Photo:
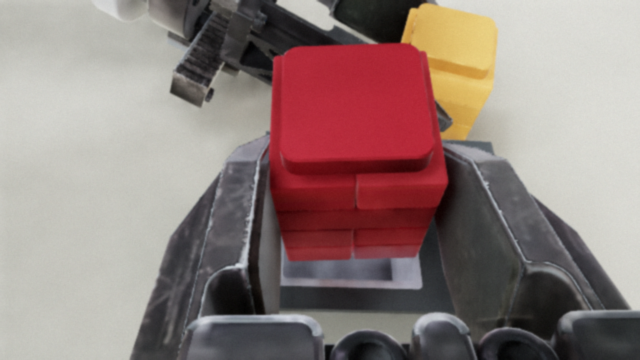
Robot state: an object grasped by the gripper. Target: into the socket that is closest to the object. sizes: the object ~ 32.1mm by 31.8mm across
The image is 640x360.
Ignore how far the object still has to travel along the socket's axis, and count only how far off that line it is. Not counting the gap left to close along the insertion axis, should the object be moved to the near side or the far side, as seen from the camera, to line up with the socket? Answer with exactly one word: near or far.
near
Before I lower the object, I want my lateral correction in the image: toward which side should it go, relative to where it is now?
The right.
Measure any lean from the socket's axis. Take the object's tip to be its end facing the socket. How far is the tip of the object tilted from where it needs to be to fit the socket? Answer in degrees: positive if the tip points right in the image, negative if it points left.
+5.1°
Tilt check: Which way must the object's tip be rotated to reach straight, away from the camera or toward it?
The tip must be rotated 5.2° toward the camera.
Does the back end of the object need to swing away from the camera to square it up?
Yes
